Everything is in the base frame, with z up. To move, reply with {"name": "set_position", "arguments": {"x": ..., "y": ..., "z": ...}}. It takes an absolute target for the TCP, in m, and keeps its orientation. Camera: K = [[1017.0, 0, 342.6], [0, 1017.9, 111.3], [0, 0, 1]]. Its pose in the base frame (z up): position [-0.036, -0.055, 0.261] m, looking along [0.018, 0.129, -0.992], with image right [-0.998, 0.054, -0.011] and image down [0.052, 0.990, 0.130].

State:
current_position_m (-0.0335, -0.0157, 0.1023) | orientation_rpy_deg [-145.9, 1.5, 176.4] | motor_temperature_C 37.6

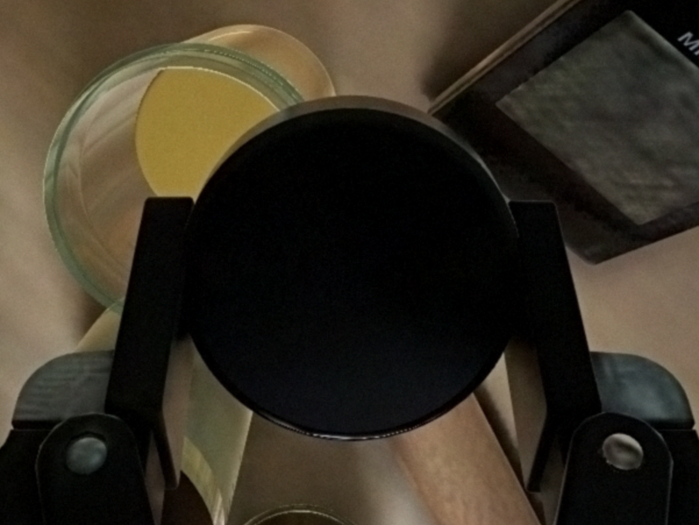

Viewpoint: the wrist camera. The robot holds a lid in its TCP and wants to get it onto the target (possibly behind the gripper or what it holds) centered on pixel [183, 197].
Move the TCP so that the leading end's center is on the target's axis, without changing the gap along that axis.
{"name": "set_position", "arguments": {"x": -0.0071, "y": -0.0255, "z": 0.1023}}
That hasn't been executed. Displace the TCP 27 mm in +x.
{"name": "set_position", "arguments": {"x": -0.0065, "y": -0.0157, "z": 0.1023}}
